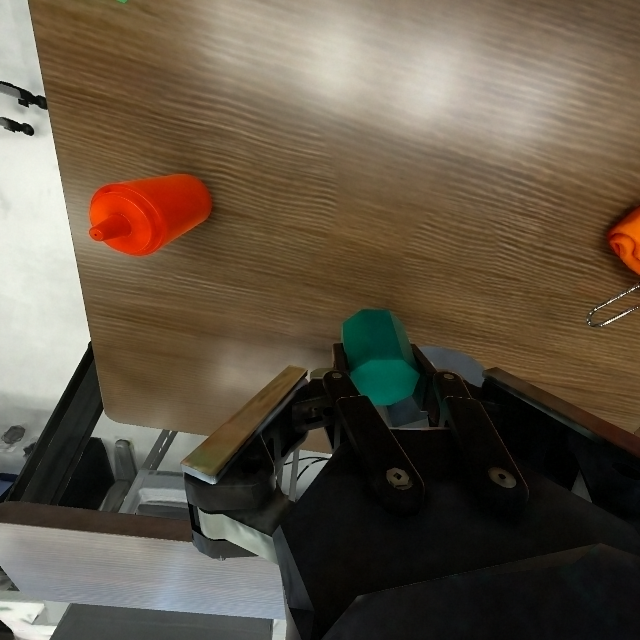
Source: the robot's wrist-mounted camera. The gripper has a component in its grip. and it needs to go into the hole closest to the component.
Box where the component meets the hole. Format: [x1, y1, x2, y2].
[330, 310, 540, 520]
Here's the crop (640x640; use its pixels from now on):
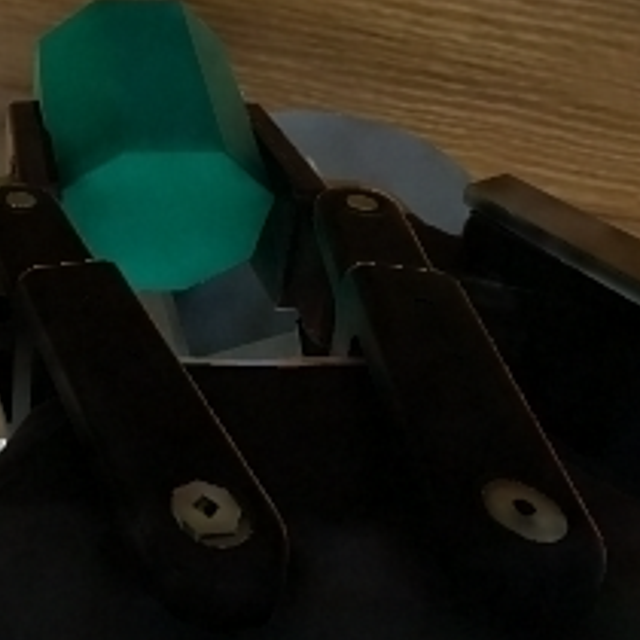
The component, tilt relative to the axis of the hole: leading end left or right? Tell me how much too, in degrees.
right, 21°
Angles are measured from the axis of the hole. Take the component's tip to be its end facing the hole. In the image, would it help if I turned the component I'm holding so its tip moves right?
No
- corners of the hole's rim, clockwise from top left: (139,212), (310,156), (397,301), (180,363)
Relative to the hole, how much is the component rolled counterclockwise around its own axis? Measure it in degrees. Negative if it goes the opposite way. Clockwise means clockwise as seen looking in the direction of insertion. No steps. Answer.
-7
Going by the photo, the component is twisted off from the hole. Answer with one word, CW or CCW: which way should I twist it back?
CCW
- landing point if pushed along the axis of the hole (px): (223,256)
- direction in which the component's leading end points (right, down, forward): [0.70, 0.56, 0.45]
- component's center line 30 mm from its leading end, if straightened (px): (150,67)
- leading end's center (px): (196,187)
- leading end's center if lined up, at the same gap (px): (226,180)
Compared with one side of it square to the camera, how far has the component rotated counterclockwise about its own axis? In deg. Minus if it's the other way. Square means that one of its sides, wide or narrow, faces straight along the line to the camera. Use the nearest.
-28
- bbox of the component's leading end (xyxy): [143, 93, 264, 295]
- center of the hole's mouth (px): (251,250)
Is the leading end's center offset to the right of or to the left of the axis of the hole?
left
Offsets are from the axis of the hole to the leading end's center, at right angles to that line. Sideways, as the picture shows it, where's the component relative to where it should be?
Too far left
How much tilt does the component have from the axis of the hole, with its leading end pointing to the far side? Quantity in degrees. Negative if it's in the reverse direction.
+9
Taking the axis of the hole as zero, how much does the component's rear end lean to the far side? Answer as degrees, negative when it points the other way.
-9
